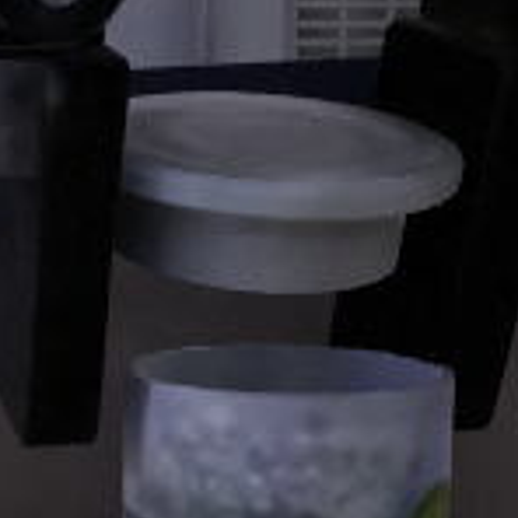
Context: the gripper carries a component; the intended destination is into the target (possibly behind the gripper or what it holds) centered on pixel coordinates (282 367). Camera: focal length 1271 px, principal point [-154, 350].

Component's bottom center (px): [246, 241]
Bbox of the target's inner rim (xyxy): [133, 346, 442, 394]
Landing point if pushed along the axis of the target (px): [244, 361]
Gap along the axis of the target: 11.8 mm
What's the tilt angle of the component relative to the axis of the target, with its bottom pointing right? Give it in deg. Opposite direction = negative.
-7
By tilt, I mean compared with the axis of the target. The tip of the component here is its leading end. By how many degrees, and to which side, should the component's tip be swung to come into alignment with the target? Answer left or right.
7 degrees, right
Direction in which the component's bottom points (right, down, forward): [-0.01, 0.91, 0.41]
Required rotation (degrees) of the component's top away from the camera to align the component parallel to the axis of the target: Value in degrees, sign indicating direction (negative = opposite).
+14
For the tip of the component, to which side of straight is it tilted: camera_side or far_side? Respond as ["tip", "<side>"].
["tip", "far_side"]
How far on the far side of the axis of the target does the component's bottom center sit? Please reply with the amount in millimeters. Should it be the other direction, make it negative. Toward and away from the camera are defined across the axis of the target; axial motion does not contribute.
+3.3
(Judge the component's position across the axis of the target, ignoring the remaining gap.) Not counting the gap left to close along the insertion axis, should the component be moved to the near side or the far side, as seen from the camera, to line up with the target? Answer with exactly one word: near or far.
near
